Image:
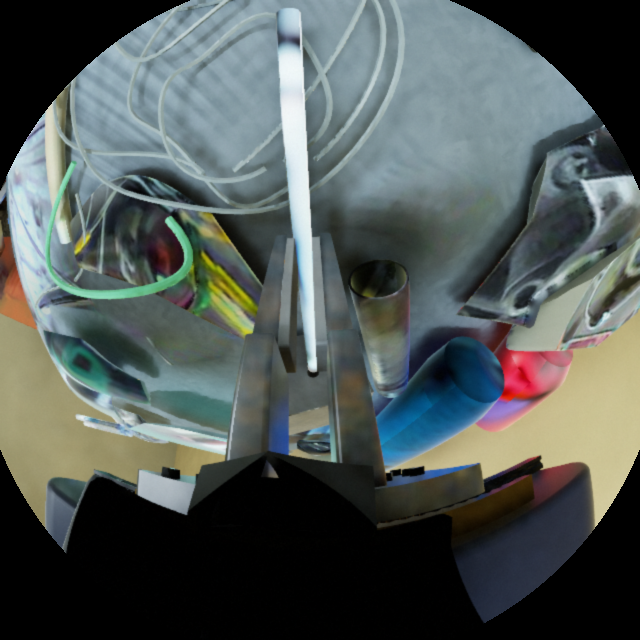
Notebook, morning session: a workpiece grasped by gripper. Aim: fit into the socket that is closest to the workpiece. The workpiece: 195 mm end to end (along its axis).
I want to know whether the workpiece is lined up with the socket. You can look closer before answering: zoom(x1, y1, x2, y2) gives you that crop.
zoom(270, 310, 370, 410)
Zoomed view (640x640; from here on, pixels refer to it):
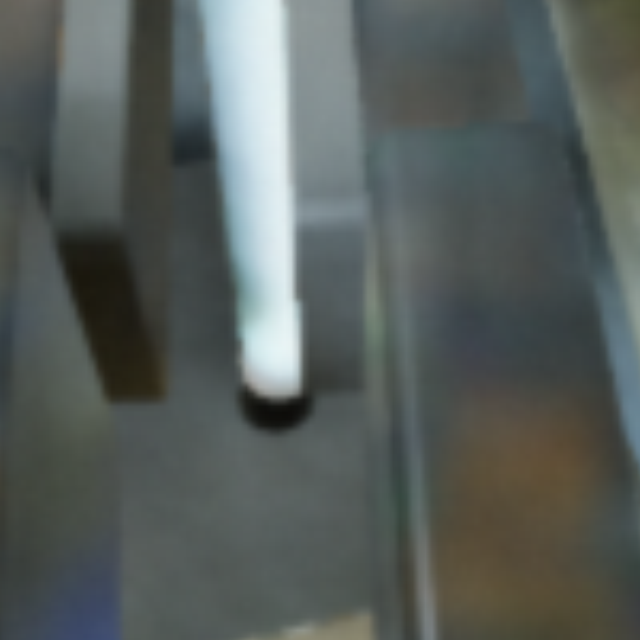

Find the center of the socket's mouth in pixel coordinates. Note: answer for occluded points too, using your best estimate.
x=275, y=398

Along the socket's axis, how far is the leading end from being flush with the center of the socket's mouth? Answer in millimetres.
0 mm

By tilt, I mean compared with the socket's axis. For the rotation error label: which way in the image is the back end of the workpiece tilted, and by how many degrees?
Left, 2°

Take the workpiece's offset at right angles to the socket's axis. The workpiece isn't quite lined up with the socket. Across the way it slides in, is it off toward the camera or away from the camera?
away

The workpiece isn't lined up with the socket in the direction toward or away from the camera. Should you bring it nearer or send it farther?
Nearer

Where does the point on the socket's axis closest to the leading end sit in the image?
x=275, y=397

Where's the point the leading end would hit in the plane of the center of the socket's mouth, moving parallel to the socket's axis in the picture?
x=279, y=373

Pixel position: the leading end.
x=279, y=372

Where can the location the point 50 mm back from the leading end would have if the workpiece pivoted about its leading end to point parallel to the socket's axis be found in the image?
x=266, y=76

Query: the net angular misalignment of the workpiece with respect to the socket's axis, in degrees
2 deg
